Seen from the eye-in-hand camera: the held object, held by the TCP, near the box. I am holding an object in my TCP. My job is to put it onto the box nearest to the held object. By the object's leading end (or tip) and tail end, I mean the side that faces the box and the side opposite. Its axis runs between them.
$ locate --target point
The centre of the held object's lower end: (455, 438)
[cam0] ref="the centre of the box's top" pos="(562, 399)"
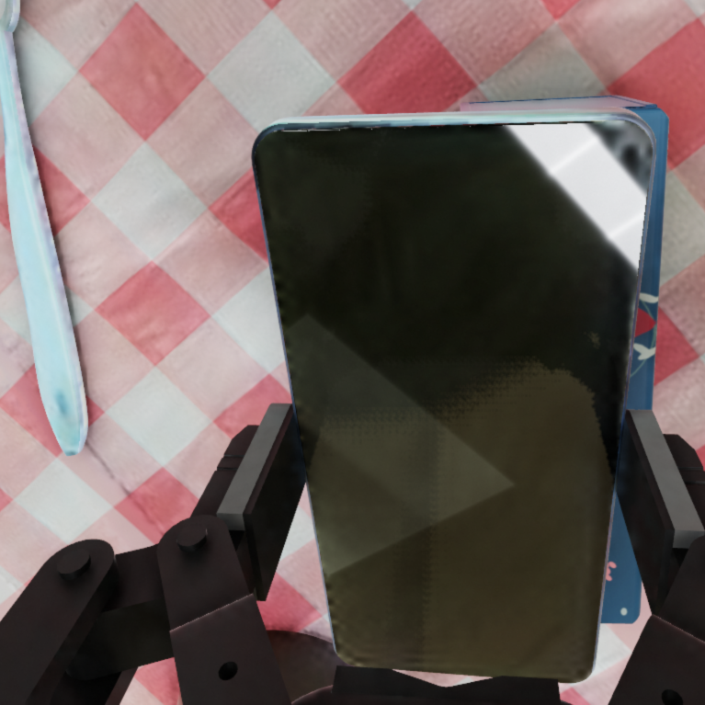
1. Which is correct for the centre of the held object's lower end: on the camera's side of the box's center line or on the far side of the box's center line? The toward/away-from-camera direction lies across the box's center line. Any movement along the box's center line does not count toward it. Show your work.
Leading end at (455, 438), box at (562, 399)
Gap along the axis ≈ 25.4 mm
Pushed straight on, it lands at (456, 385)
Its miss has a component of 26.0 px towards the camera
Scale that way ≈ 3.2 px/mm
Offset = 26.0 / 3.2 = 8.1 mm
Final answer: camera's side

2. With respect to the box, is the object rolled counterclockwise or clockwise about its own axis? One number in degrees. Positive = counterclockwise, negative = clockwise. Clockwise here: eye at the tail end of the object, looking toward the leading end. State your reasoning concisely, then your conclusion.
Across its leading end, its midline runs from (303, 435) to (616, 442)
Matched to the box, that would run from (303, 436) to (616, 440)
So it's rolled about 1° clockwise
Final answer: -1

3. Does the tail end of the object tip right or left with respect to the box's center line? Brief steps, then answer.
Leading end at (455, 438)
10 mm back along its center line: (455, 469)
If it were straight, that would be at (455, 464)
The difference has a component of 1.6 px left
At about 4.38 px/mm, that's 1.6 / 4.38 = 0.4 mm
Its tail end leans asin(0.4 / 10) = 2° that way, so its leading end points right
Final answer: left

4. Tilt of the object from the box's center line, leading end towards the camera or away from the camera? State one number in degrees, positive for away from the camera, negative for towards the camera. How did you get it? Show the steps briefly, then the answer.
If it were straight, the object would be seen about 34° from end-on
It's seen about 42° from end-on
Its tail end leans 42 - 34 = 8° away from the camera, so its leading end points towards the camera
Final answer: -8

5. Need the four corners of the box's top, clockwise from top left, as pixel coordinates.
(464, 113), (670, 103), (639, 628), (479, 624)

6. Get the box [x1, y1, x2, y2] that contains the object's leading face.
[255, 103, 652, 659]

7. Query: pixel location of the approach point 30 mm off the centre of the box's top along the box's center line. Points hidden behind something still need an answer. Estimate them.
(582, 467)

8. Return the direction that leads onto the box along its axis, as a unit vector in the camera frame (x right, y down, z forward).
[0.08, -0.27, 0.96]

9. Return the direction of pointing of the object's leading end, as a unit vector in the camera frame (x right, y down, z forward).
[0.09, -0.40, 0.91]

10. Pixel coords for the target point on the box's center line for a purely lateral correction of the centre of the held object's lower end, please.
(578, 455)
